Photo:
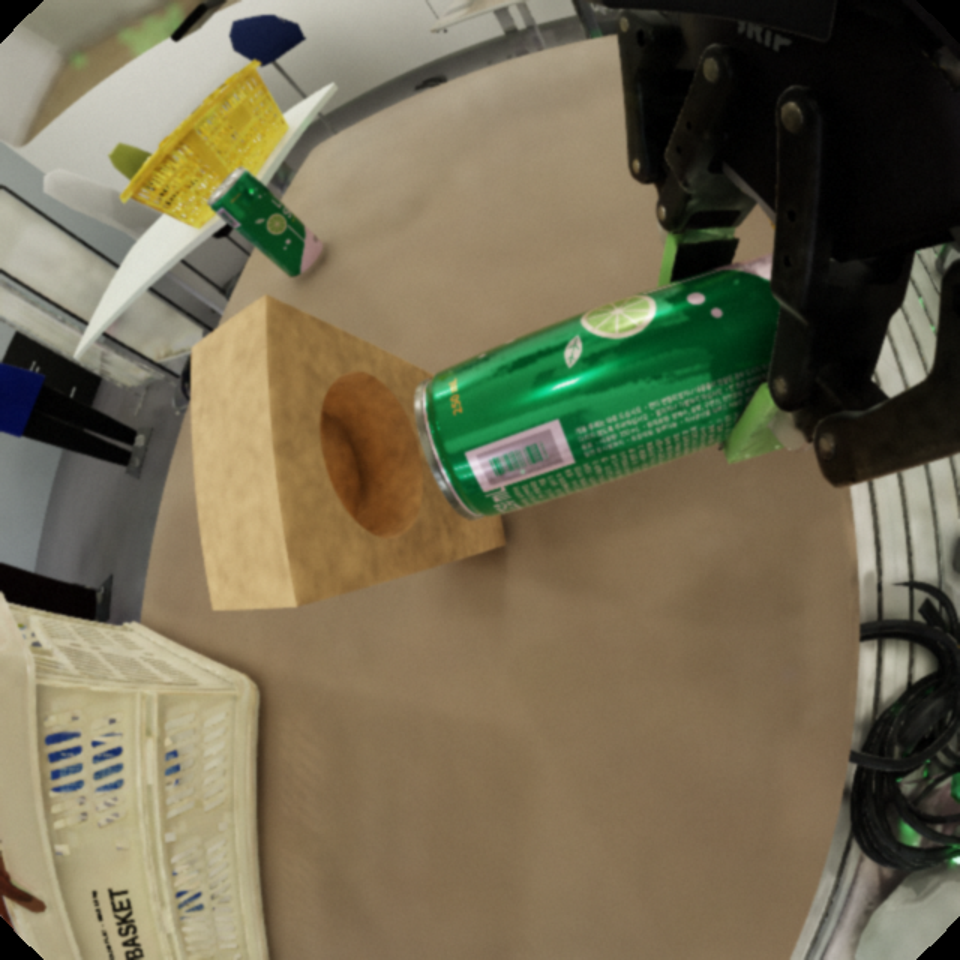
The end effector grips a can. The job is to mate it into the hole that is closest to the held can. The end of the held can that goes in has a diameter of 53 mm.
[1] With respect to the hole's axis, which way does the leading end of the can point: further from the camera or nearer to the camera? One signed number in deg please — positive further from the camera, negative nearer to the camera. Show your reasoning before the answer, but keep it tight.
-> If it were straight, the can would be seen about 66° from end-on
It's seen about 71° from end-on
Its back end leans 71 - 66 = 5° further from the camera, so its leading end points nearer to the camera
So: -5

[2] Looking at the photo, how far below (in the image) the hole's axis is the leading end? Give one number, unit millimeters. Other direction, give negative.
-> 5.5

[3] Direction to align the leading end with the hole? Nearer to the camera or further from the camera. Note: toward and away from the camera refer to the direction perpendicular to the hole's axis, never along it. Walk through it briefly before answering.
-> Leading end at [451, 449], hole at [378, 452]
Gap along the axis ≈ 17.0 mm
Pushed straight in, it lands at [409, 461]
Its miss has a component of 27.1 px further from the camera
Scale that way ≈ 1.52 px/mm
Offset = 27.1 / 1.52 = 17.8 mm
So: Nearer

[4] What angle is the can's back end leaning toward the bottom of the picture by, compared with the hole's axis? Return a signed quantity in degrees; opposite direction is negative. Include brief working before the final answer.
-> Leading end at [451, 449]
50 mm back along its center line: [592, 398]
If it were straight, that would be at [595, 411]
The difference has a component of 14.0 px toward the top of the picture
At about 3.2 px/mm, that's 14.0 / 3.2 = 4.4 mm
Its back end leans asin(4.4 / 50) = 5° that way, so its leading end points toward the bottom of the picture
So: -5

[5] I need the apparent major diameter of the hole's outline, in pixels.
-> 171

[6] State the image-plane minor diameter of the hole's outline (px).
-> 94

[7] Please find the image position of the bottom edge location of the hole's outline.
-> [402, 534]

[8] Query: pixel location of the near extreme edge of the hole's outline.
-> [325, 466]

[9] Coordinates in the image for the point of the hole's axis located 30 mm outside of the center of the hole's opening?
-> [462, 428]

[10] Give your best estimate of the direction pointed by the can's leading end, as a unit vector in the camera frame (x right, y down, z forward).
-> [-0.91, 0.31, 0.29]
